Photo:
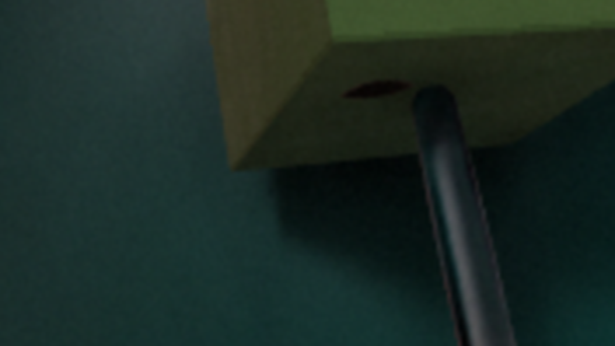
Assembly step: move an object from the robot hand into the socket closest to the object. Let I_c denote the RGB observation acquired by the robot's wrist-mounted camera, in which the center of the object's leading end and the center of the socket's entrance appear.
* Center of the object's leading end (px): (431, 90)
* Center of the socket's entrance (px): (376, 90)
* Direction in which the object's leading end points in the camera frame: [-0.23, -0.95, 0.23]
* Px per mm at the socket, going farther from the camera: 2.1
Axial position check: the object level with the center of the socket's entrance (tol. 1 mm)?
Yes
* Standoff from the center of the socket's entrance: 0.6 mm
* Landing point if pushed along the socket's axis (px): (430, 85)
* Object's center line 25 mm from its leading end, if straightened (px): (467, 296)
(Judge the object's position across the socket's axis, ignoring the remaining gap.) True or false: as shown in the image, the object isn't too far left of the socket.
True
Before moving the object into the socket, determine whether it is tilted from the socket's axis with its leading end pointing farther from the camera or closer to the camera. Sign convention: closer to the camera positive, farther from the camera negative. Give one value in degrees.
-4
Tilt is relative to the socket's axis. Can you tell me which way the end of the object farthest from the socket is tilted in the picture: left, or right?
Right
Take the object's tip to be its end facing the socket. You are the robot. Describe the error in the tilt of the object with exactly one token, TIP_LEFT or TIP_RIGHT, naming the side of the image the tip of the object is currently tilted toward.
TIP_LEFT
